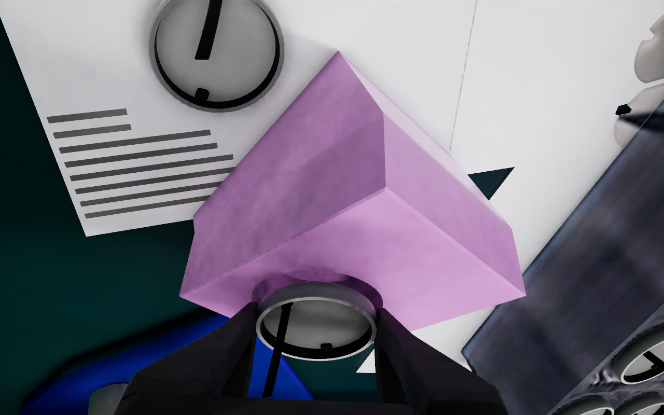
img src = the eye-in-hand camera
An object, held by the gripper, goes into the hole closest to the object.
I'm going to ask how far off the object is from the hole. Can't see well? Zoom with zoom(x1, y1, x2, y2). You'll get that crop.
zoom(220, 185, 450, 415)
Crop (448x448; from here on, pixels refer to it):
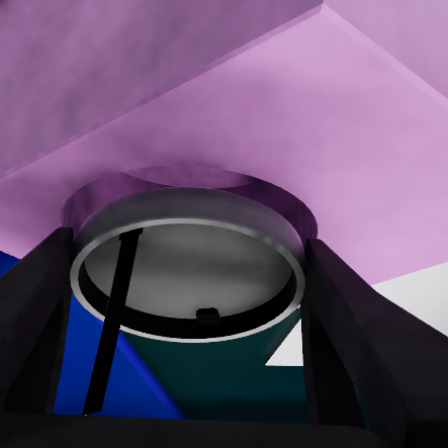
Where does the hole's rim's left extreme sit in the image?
[60, 222]
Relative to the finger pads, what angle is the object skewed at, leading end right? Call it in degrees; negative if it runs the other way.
0
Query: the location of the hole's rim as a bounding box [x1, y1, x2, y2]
[60, 165, 318, 283]
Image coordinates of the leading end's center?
[189, 247]
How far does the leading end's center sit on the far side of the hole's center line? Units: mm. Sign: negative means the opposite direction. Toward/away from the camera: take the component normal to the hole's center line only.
0
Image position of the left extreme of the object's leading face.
[78, 242]
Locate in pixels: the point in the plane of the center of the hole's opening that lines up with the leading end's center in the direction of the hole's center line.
[190, 231]
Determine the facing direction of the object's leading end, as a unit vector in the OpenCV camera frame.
[0.02, -0.71, 0.70]
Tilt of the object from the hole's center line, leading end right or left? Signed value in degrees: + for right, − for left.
-1
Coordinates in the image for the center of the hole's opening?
[189, 230]
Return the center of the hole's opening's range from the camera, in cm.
20.7 cm
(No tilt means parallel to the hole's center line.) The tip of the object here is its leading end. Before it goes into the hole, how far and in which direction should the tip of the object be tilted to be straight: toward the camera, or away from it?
7° toward the camera
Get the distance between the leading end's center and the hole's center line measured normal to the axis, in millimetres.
0 mm
